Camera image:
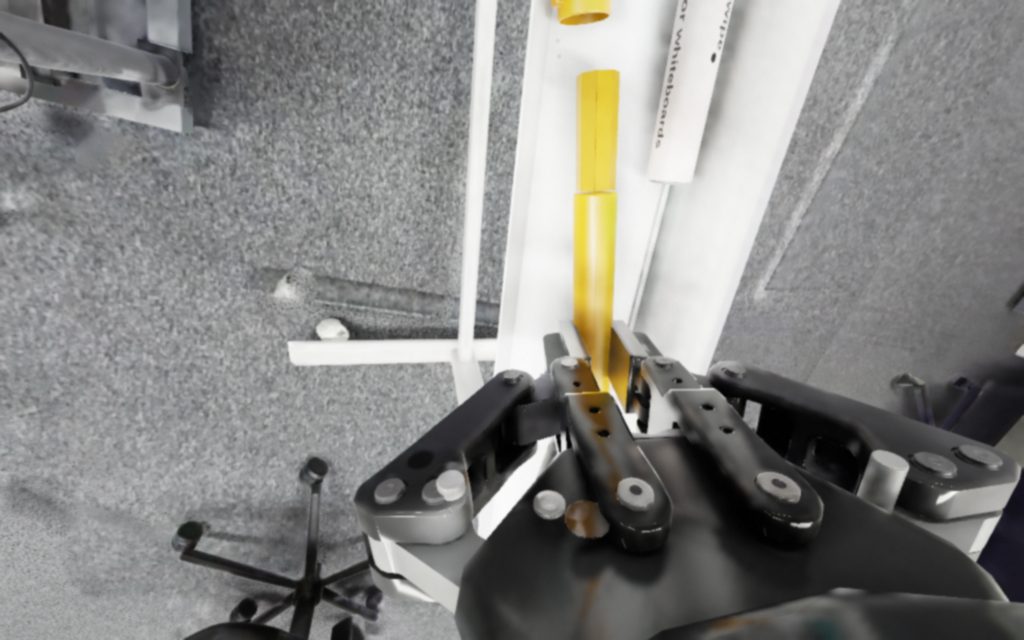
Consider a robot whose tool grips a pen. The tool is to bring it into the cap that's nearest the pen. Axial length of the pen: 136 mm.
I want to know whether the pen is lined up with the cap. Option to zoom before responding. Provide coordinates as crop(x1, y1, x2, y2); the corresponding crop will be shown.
crop(470, 0, 770, 300)
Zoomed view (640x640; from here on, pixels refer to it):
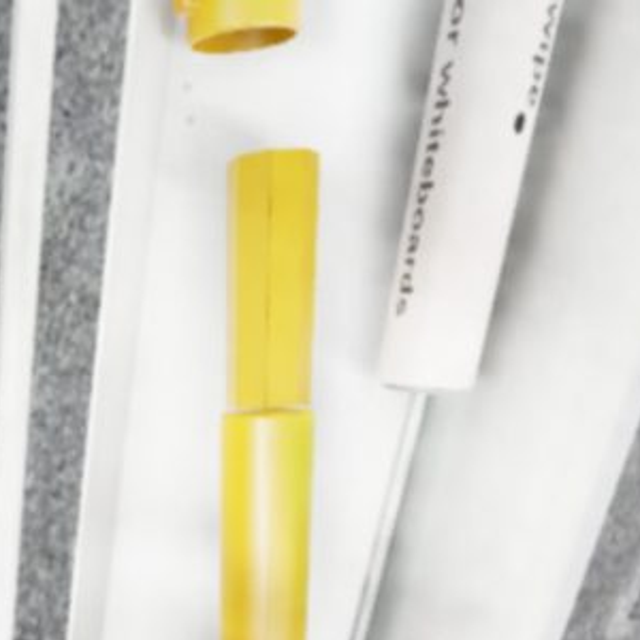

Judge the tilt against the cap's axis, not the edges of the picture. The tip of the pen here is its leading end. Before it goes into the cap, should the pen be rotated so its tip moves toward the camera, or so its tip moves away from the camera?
It should be rotated so its tip moves toward the camera.

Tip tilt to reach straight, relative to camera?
6° toward the camera.

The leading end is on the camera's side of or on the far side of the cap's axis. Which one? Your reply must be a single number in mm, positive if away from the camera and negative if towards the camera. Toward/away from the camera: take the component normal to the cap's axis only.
1.5
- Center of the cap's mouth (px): [243, 40]
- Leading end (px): [272, 158]
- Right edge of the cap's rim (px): [297, 33]
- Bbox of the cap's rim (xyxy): [191, 26, 296, 52]
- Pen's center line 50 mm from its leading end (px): [265, 493]
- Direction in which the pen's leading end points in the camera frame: [-0.05, -0.93, -0.36]
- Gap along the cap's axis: 14.7 mm
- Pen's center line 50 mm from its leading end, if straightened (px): [267, 487]
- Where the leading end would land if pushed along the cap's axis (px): [274, 38]
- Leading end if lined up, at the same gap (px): [243, 161]
